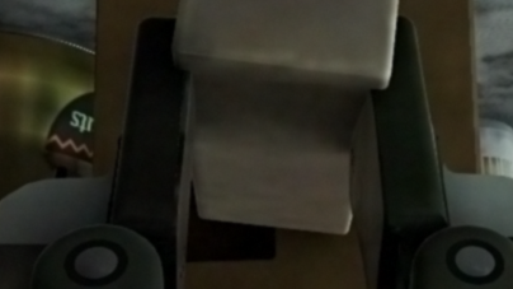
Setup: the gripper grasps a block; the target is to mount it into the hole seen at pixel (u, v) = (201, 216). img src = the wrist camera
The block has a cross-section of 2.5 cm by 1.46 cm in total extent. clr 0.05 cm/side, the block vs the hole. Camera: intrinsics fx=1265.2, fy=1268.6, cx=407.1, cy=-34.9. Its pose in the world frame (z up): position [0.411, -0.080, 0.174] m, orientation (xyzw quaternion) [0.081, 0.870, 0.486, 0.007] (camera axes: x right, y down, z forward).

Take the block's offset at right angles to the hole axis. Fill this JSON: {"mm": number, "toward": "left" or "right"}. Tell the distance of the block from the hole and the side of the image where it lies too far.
{"mm": 13, "toward": "right"}
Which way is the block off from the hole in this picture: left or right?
right
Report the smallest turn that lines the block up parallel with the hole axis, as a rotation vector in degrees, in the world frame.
[-11, 3, 1]
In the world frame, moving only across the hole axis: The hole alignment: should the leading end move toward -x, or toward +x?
+x
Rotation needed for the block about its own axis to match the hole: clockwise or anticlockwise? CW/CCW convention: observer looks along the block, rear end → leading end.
anticlockwise
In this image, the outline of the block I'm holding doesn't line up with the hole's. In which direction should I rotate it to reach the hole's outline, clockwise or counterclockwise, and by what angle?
Counterclockwise, 8.2°.
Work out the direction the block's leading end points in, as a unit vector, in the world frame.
[0.25, 0.96, -0.12]
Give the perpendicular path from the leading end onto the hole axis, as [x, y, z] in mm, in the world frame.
[13.5, -2.0, 3.8]
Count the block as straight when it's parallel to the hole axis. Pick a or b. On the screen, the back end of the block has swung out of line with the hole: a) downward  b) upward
b
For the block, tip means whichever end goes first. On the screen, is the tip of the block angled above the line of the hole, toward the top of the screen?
No
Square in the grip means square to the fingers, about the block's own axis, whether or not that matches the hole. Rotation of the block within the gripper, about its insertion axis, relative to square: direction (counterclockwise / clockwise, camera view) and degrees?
clockwise, 7.0°
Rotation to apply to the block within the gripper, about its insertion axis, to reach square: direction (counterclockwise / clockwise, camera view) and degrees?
counterclockwise, 7.0°
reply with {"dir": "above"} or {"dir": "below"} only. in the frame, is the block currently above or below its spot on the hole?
{"dir": "above"}
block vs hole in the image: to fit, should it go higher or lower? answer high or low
low
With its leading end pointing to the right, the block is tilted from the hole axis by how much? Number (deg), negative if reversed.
-0.3
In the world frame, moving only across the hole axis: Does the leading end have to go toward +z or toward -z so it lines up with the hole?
+z
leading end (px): x=278, y=185
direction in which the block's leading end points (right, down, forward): [-0.11, 0.43, 0.90]
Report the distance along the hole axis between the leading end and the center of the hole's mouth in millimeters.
Hard to tell from nearly end-on: probably 6 to 30 mm. A side view would settle it.
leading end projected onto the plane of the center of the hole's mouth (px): x=278, y=191
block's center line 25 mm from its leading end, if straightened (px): x=279, y=172
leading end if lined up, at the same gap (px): x=197, y=211
